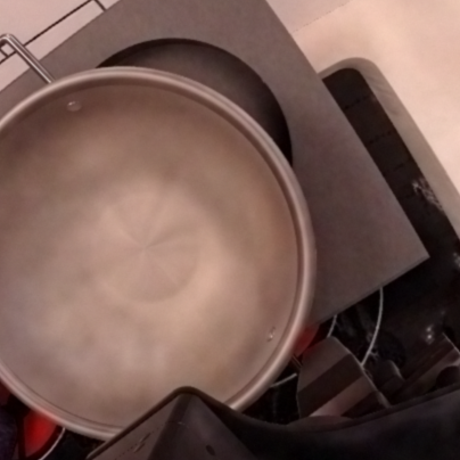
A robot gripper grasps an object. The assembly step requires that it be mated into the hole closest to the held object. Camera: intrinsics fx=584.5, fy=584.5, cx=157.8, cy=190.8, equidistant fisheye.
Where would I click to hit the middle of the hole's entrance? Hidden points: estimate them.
(168, 159)

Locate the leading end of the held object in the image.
(144, 247)

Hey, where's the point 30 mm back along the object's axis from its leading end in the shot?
(115, 264)

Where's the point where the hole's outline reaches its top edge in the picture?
(167, 38)

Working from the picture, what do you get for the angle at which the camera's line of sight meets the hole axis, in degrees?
13°

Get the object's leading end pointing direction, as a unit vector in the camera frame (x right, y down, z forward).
[0.22, -0.05, 0.97]

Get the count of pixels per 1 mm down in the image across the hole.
3.2

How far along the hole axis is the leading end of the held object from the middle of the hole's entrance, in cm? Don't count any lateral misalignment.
Hard to tell when looking along the axis: probably 0 to 1.5 cm. A look from the side would settle it.

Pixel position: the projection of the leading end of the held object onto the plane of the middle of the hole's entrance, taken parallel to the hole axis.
(153, 242)

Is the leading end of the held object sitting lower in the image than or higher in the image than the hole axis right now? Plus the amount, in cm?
lower, 2.6 cm

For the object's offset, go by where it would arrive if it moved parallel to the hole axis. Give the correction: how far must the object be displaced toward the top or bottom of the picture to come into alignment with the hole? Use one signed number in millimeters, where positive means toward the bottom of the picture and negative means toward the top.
-26 mm

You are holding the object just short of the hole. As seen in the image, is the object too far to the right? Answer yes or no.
No

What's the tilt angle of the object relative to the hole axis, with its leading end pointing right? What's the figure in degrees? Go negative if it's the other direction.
-1
